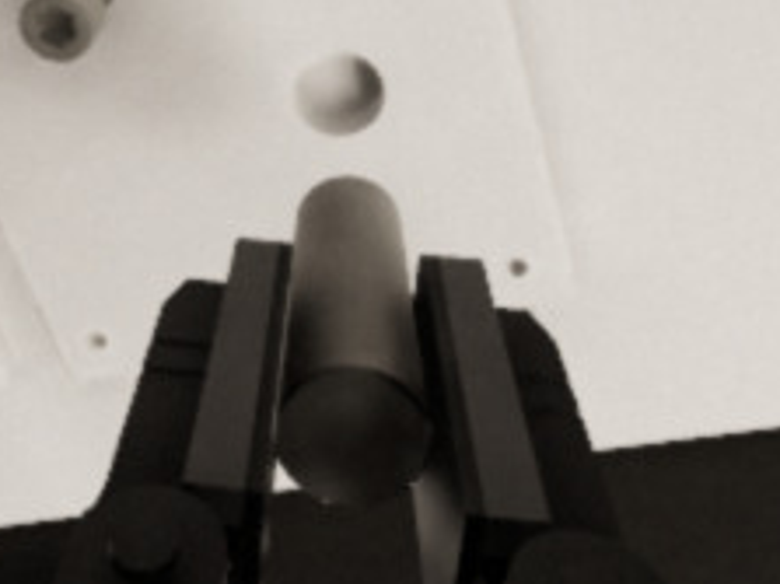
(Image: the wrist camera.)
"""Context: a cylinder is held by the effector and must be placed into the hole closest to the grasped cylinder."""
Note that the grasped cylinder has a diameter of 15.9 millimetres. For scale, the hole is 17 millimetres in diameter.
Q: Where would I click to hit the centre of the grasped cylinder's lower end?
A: [348, 223]
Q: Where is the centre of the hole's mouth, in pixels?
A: [336, 94]
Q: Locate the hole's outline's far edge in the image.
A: [334, 135]
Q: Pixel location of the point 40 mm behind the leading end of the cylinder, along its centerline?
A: [350, 384]
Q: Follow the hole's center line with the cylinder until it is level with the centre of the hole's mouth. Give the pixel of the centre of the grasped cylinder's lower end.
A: [353, 116]
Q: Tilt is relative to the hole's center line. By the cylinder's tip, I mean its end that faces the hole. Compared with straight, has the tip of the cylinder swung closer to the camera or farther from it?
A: farther
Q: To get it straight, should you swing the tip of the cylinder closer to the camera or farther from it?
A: closer
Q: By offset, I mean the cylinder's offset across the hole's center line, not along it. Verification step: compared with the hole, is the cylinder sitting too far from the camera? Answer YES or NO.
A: YES
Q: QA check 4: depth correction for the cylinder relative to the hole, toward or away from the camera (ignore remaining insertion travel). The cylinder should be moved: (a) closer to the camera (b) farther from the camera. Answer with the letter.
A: a
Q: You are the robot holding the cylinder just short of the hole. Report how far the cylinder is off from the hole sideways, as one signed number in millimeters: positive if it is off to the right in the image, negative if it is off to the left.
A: +3.3 mm
